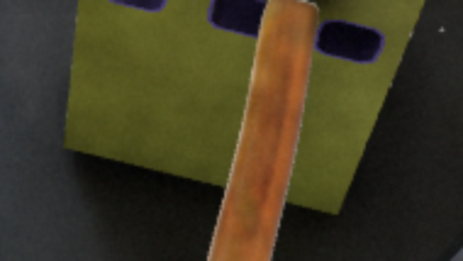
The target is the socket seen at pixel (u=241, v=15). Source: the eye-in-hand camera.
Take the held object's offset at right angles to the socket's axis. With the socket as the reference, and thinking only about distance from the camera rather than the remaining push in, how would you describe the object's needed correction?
Further from the camera
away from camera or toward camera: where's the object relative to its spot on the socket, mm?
toward camera, 7.4 mm
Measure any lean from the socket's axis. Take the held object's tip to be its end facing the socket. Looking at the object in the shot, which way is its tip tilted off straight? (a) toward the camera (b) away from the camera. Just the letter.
b
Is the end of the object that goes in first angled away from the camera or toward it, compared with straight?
away
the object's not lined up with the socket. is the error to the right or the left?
to the right
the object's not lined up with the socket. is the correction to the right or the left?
to the left
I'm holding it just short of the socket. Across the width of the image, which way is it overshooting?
To the right.
